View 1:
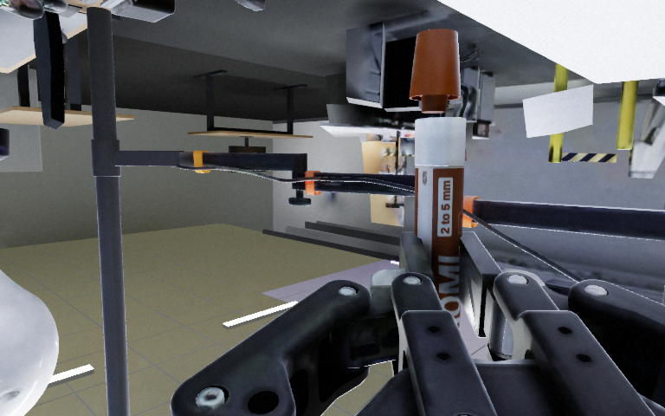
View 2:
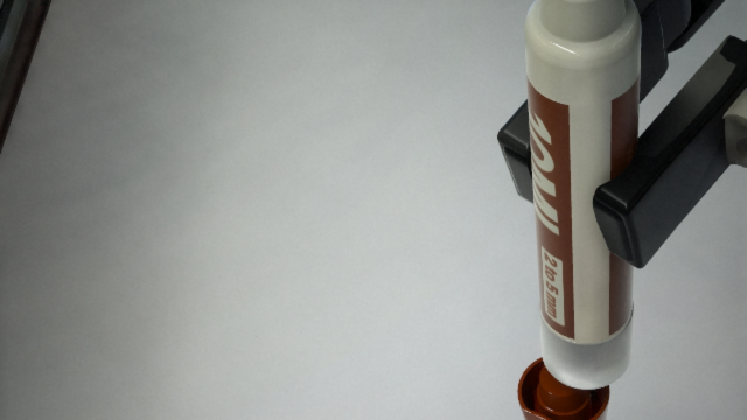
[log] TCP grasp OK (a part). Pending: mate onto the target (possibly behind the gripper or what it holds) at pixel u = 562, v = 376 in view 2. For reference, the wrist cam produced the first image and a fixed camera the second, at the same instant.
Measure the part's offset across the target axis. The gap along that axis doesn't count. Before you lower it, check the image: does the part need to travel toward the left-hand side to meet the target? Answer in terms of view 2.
Yes
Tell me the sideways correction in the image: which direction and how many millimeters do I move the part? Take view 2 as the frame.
Left, 5 mm
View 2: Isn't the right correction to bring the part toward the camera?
Yes
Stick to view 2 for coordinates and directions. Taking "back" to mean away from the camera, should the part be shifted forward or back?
forward
